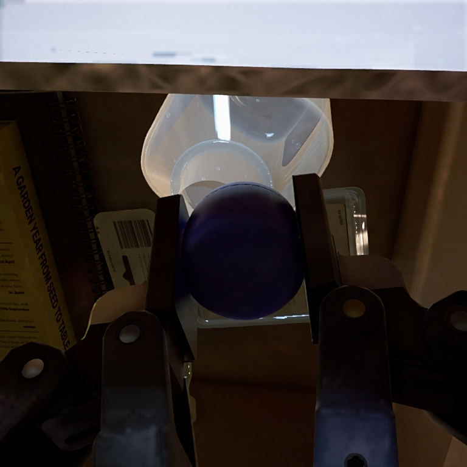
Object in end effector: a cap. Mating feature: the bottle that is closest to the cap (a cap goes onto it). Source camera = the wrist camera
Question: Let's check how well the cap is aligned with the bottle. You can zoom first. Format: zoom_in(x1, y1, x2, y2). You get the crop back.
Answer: zoom_in(160, 110, 400, 350)
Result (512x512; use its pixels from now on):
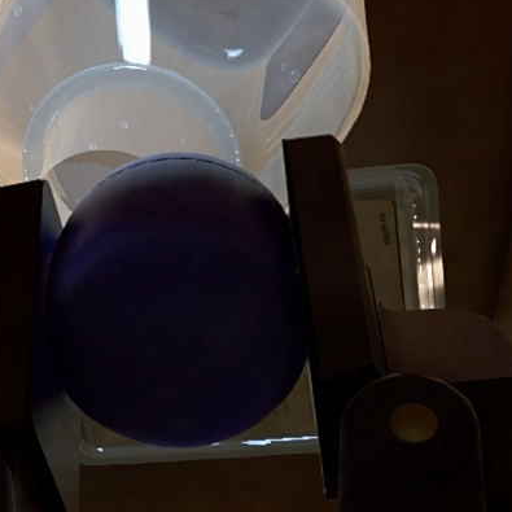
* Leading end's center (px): (179, 260)
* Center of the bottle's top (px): (110, 228)
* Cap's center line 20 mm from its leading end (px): (176, 334)
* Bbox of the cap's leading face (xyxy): [62, 148, 297, 363]
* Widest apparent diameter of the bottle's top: 171 px
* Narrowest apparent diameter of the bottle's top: 148 px
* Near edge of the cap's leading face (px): (212, 152)
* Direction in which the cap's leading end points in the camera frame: [0.04, -0.40, 0.92]
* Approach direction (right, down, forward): [0.13, -0.49, 0.86]
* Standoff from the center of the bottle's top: 1.12 cm
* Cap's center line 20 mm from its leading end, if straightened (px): (159, 350)
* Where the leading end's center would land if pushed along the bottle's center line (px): (189, 219)
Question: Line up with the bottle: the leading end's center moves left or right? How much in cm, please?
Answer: Left, 0.98 cm
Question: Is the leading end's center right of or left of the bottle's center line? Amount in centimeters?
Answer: Right, 0.98 cm
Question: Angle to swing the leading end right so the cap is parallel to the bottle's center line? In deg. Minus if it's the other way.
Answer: 4
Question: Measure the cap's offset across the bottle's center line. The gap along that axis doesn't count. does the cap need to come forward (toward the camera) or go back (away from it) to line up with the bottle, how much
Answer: back, 4.7 mm
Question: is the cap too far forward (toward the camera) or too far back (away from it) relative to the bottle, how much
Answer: too far forward, 4.7 mm
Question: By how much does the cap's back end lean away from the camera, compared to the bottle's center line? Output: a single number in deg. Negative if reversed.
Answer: -7
